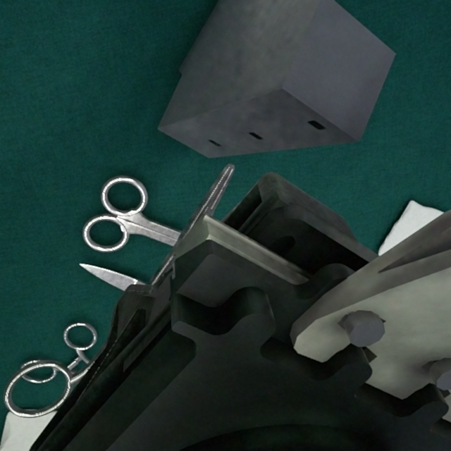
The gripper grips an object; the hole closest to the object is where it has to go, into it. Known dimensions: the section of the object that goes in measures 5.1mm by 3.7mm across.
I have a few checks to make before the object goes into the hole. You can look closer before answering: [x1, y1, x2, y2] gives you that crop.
[160, 90, 320, 250]
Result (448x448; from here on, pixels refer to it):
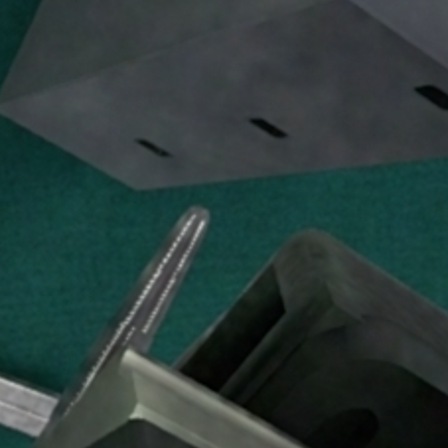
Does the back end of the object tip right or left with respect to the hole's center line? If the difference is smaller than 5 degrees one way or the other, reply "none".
left
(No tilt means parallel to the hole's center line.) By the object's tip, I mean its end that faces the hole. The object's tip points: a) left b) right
b
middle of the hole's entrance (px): [268, 128]
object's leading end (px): [203, 208]
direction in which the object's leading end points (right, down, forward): [0.51, -0.86, -0.03]
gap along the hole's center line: 1.44 cm
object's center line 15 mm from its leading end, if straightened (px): [161, 302]
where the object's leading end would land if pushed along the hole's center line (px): [242, 118]
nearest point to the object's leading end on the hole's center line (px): [229, 217]
